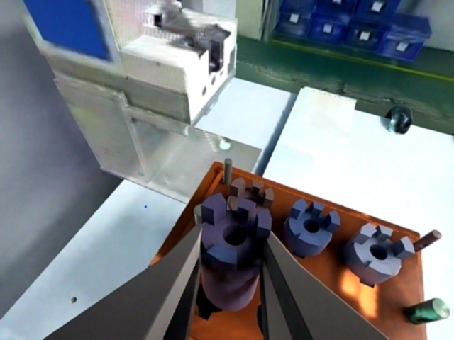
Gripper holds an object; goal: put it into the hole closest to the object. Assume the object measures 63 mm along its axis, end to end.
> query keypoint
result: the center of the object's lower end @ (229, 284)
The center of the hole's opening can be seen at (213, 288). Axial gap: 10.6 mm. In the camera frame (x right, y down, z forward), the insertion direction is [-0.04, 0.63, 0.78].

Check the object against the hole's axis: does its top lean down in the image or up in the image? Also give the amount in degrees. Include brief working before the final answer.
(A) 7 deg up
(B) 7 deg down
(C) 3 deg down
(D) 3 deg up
Leading end at (229, 284)
50 mm back along its center line: (232, 235)
If it were straight, that would be at (234, 249)
The difference has a component of 14.4 px up in the image
At about 2.31 px/mm, that's 14.4 / 2.31 = 6.2 mm
Its top leans asin(6.2 / 50) = 7° that way, so its leading end points down in the image
Final answer: A
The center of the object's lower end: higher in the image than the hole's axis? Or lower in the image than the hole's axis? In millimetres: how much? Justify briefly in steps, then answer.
Leading end at (229, 284), hole at (213, 288)
Gap along the axis ≈ 10.6 mm
Pushed straight in, it lands at (228, 289)
Its miss has a component of 0.8 px down in the image
Scale that way ≈ 1.81 px/mm
Offset = 0.8 / 1.81 = 0.4 mm
Final answer: lower, 0.4 mm
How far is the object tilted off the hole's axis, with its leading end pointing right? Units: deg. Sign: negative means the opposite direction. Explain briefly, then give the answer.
Leading end at (229, 284)
50 mm back along its center line: (232, 235)
If it were straight, that would be at (234, 249)
The difference has a component of 1.5 px left
At about 2.41 px/mm, that's 1.5 / 2.41 = 0.6 mm
Its top leans asin(0.6 / 50) = 1° that way, so its leading end points right
Final answer: +1
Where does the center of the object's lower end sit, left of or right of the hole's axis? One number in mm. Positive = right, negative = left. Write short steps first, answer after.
Leading end at (229, 284), hole at (213, 288)
Gap along the axis ≈ 10.6 mm
Pushed straight in, it lands at (228, 289)
Its miss has a component of 14.6 px right
Scale that way ≈ 1.69 px/mm
Offset = 14.6 / 1.69 = 8.6 mm
Final answer: +8.6
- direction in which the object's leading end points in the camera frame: [-0.02, 0.72, 0.69]
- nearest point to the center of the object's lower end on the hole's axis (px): (213, 283)
